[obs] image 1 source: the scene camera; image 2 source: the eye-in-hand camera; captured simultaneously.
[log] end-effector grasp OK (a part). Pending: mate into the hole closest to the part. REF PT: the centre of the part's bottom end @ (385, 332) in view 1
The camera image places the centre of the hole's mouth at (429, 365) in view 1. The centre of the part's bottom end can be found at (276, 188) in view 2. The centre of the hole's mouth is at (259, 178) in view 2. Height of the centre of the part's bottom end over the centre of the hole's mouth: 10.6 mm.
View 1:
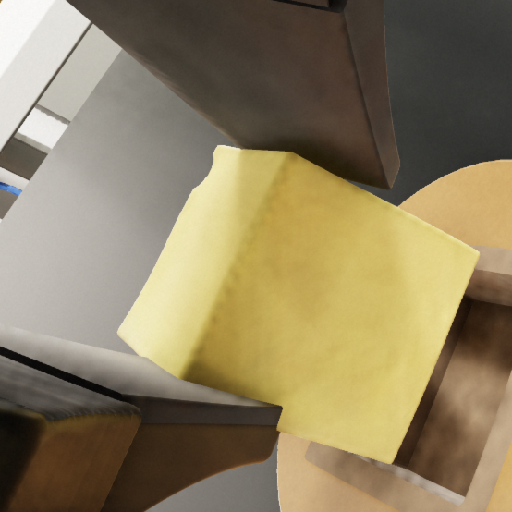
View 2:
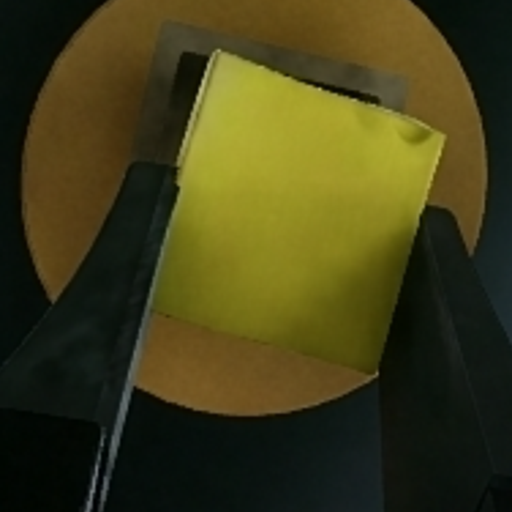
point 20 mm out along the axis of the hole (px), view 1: (341, 324)
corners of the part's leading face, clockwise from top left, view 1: (378, 228), (485, 250), (394, 468), (300, 402)
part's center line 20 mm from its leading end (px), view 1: (281, 287)
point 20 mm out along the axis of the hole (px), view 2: (267, 206)
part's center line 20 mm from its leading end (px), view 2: (286, 203)
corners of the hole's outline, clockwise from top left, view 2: (180, 50), (383, 93), (338, 305), (131, 267)
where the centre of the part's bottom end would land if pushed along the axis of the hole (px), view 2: (272, 174)
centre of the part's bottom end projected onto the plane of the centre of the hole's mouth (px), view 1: (429, 353)
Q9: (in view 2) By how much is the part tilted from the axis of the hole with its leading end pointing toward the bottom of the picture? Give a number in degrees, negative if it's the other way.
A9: 6
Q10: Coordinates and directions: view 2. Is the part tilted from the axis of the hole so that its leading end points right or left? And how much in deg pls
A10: 0°
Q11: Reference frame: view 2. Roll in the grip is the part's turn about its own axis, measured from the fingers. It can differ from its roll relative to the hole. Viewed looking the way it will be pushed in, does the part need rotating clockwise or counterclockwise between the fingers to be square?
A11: counterclockwise
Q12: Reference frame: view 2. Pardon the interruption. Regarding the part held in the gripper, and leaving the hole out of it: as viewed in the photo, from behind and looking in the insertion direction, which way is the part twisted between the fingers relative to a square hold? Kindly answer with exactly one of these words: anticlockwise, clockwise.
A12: clockwise
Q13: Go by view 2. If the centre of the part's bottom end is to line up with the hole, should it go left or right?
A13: left
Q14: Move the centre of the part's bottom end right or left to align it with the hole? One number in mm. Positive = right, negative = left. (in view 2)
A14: -2.1
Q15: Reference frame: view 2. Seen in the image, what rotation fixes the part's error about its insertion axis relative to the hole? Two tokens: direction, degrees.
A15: anticlockwise 5
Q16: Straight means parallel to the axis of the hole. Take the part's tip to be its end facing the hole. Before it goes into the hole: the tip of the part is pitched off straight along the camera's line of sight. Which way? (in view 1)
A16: Toward the lens
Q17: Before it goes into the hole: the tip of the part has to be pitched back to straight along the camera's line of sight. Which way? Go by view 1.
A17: Away from the lens
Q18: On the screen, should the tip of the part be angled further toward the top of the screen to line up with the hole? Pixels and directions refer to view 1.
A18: No
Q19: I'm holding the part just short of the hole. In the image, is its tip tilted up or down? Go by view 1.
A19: Up
